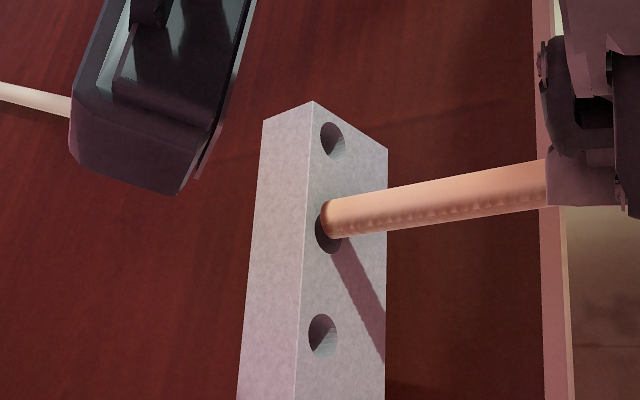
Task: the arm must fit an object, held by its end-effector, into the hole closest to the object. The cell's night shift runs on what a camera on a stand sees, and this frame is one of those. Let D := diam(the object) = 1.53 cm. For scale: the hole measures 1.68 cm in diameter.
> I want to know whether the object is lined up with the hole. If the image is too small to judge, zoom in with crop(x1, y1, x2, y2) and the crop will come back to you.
crop(240, 110, 440, 310)
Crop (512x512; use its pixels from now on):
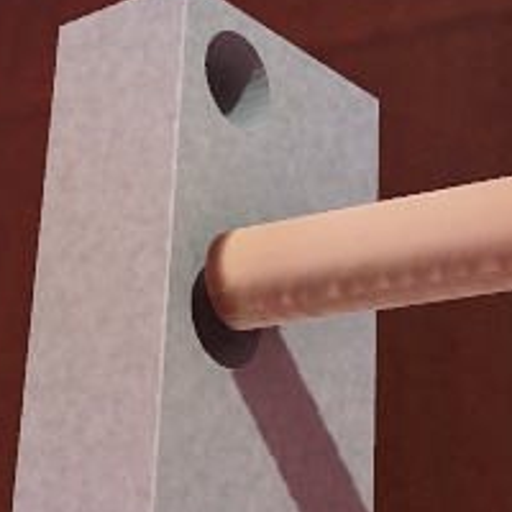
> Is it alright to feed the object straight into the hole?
No. Tilt the object's tail end 3.2 degrees toward the top of the picture and 2.9 degrees to the near side, pivoting on its leading end. Shift the object 4.8 mm toward the bottom of the picture and 0.7 mm to the near side. Then guide it straight in.
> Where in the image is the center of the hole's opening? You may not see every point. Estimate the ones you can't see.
[226, 314]
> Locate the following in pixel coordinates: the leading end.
[235, 280]
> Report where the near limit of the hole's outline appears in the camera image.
[192, 323]
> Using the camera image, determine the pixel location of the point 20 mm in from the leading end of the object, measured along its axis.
[345, 261]
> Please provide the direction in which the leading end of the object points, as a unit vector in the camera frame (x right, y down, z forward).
[-0.80, 0.16, 0.58]
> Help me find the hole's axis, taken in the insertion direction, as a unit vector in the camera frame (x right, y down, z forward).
[-0.76, 0.21, 0.62]
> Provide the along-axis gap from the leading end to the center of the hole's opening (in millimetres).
2.6
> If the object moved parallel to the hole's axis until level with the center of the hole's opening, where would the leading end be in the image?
[222, 283]
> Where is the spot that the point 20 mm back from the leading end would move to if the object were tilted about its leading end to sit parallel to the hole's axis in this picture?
[340, 254]
